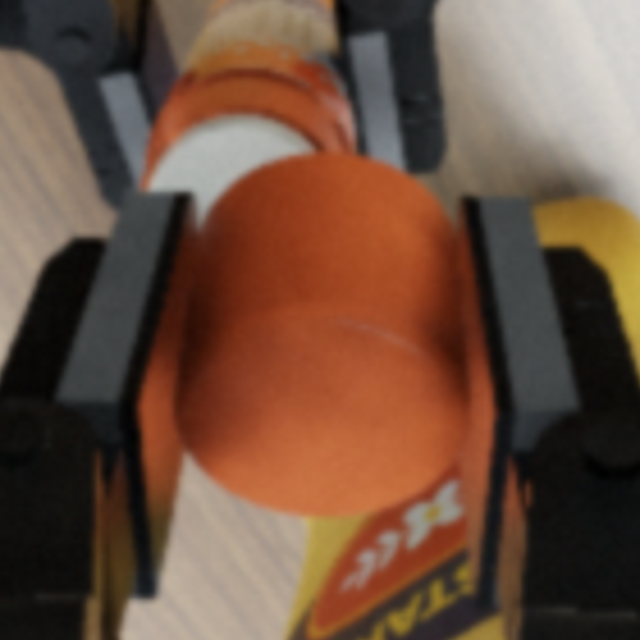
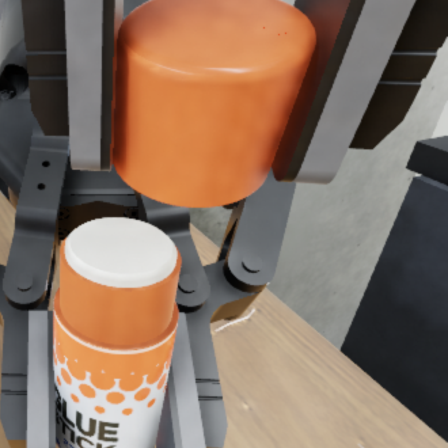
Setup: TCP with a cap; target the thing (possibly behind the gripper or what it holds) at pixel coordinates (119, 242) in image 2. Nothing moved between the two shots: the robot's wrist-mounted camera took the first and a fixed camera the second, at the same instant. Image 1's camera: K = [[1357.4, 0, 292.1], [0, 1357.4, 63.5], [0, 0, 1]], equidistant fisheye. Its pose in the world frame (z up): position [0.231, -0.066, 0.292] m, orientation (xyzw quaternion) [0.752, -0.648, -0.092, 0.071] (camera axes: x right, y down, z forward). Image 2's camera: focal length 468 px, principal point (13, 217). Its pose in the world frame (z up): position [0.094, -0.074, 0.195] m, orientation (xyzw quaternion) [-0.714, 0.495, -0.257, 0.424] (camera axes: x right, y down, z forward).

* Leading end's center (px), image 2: (187, 154)
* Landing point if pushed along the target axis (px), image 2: (174, 243)
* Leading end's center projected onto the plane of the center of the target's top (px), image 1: (330, 200)
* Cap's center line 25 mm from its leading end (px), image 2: (214, 20)
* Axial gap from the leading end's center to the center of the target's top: 20 mm
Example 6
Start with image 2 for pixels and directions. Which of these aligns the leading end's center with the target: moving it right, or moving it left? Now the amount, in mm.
Left, 11 mm
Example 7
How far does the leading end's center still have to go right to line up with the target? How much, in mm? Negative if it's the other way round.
-11
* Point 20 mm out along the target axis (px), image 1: (222, 274)
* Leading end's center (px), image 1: (327, 260)
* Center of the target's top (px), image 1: (238, 212)
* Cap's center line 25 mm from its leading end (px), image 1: (321, 430)
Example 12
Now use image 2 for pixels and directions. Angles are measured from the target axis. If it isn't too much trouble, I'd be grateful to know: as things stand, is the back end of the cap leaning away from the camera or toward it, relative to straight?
Toward
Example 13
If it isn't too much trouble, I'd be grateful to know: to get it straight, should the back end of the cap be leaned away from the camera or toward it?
Away
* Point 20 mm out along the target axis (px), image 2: (126, 153)
